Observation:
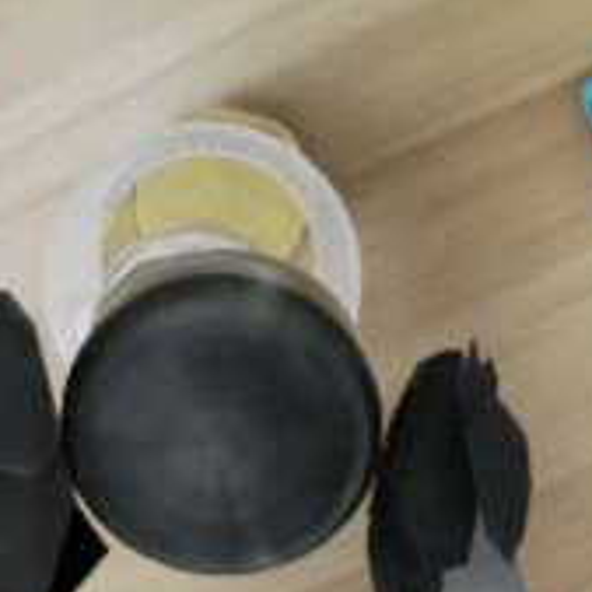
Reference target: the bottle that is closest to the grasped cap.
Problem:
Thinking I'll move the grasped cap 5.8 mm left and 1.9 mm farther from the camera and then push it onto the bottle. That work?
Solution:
Yes. It's already straight, so go ahead.
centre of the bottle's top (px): [191, 357]
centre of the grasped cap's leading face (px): [225, 390]
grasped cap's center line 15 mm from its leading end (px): [220, 433]
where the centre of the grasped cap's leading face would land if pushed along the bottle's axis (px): [227, 351]
